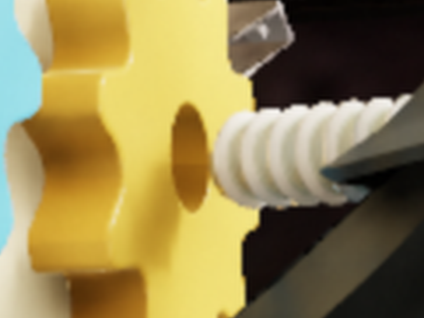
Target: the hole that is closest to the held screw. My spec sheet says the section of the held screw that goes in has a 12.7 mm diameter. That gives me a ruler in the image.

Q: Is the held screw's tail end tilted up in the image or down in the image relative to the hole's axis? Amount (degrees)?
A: 0.8° up

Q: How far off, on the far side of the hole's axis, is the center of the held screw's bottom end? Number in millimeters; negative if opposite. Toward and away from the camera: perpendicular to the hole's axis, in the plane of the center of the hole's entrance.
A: -4.0

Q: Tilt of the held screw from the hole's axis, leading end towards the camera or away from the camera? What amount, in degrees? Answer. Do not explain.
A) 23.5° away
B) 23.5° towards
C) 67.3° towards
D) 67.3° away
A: A

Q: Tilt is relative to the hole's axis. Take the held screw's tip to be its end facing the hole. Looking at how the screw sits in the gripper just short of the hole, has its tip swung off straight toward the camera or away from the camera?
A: Its tip has swung 23.5° away from the camera.
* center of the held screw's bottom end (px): (236, 156)
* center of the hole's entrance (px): (191, 157)
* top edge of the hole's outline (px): (188, 102)
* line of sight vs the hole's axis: 69.8°
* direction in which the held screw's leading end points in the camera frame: [-0.86, 0.07, 0.50]
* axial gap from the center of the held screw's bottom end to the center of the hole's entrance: 7.1 mm
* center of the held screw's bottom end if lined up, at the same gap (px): (247, 154)
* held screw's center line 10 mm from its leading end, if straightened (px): (318, 151)
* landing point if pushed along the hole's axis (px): (179, 159)
